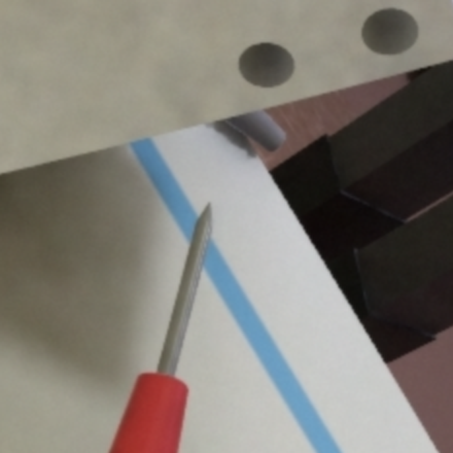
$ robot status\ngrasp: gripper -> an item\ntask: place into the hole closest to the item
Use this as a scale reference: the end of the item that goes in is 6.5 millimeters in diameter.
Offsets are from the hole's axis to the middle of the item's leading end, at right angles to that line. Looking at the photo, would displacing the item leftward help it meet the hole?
No

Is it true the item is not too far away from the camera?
No

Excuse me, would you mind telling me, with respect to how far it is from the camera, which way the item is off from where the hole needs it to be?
Too far from the camera

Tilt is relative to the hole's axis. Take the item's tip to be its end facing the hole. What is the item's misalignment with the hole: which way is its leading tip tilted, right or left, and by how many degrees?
Right, 7 degrees

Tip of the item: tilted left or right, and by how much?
Right by 7°

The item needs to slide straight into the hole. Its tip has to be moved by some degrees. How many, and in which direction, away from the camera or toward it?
18 degrees, away from the camera.
